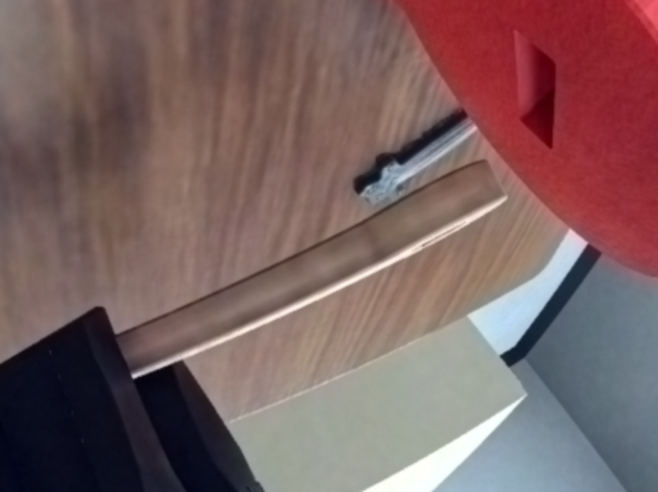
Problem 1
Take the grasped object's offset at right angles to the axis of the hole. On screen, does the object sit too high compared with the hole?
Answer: No

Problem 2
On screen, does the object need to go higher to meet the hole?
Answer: Yes

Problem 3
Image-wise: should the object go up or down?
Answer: Up

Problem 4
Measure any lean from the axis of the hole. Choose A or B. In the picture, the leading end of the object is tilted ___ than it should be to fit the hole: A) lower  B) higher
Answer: A
